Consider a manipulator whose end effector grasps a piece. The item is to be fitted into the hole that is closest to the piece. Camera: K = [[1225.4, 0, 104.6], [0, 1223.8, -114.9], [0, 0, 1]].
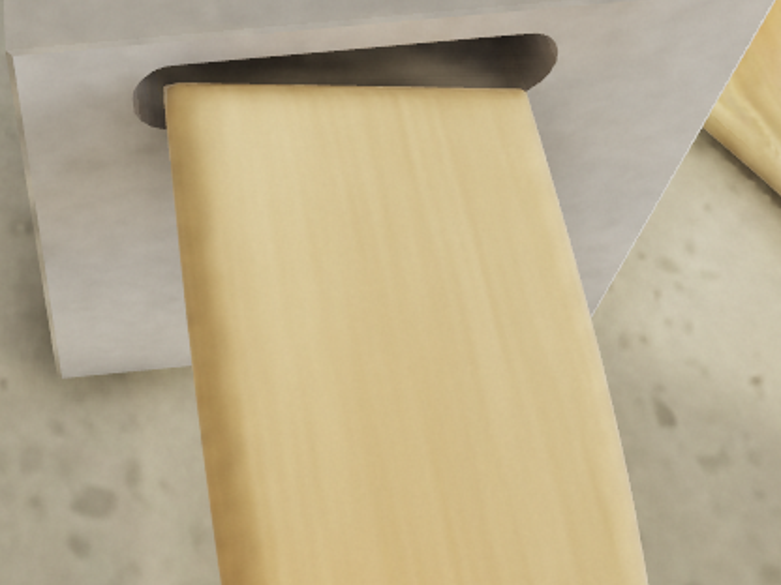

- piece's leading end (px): (348,88)
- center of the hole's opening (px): (344,82)
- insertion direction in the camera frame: [-0.08, -0.72, 0.69]
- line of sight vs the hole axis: 57.3°
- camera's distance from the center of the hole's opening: 12.5 cm
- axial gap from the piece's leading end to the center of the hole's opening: 1 mm
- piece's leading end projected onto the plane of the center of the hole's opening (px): (346,83)
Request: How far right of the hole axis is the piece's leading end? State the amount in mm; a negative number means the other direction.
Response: 0
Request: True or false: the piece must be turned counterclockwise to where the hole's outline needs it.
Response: True
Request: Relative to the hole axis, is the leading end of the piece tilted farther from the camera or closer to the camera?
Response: closer
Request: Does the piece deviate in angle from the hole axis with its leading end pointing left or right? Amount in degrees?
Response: right, 2.2°
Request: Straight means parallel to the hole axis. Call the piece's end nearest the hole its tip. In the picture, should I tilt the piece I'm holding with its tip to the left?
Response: Yes
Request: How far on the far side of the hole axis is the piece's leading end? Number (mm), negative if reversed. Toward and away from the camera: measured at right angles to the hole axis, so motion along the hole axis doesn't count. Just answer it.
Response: 0
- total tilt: 8.2°
